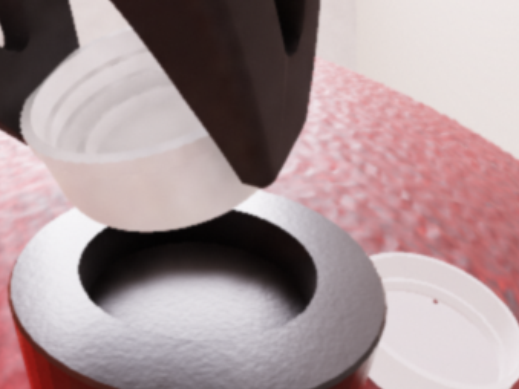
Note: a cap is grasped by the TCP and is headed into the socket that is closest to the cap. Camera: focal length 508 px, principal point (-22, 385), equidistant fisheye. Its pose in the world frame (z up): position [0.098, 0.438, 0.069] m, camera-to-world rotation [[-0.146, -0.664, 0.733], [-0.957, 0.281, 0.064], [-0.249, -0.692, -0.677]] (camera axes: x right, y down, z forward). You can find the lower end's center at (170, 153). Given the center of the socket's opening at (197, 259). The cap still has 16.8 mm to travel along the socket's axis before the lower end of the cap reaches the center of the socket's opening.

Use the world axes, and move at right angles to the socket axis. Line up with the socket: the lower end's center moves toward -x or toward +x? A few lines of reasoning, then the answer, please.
Move to the right ≈ 3.5 mm, along [-0.46, -0.89, 0.00]
Move away from the viewer ≈ -2.6 mm, along [0.89, -0.46, 0.00]
x: 3.5 × -0.46 + -2.6 × 0.89 = -3.9 mm
Final answer: -x
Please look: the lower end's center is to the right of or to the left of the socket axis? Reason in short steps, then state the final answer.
Lower end at (170, 153), socket at (197, 259)
Gap along the axis ≈ 16.8 mm
Pushed straight in, it lands at (176, 250)
Its miss has a component of 21.7 px to the left
Scale that way ≈ 6.15 px/mm
Offset = 21.7 / 6.15 = 3.5 mm
Final answer: left
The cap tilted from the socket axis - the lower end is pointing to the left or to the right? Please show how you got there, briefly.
Lower end at (170, 153)
10 mm back along its center line: (148, 98)
If it were straight, that would be at (164, 87)
The difference has a component of 15.6 px to the left
At about 7.32 px/mm, that's 15.6 / 7.32 = 2.1 mm
Its top leans asin(2.1 / 10) = 12° that way, so its lower end points to the right
Final answer: right
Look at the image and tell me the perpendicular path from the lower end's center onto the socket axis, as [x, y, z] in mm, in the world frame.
[-3.9, -2.0, 0.0]
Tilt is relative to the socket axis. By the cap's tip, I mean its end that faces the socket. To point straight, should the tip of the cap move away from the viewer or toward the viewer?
toward
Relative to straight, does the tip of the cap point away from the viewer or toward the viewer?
away
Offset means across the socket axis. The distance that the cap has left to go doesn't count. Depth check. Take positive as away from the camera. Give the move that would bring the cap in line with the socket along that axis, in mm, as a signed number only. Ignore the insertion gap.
-2.6
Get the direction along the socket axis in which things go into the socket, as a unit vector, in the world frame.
[0.00, 0.00, -1.00]
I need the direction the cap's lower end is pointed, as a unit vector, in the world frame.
[0.17, -0.33, -0.93]
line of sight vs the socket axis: 58 deg
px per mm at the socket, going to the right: 6.2
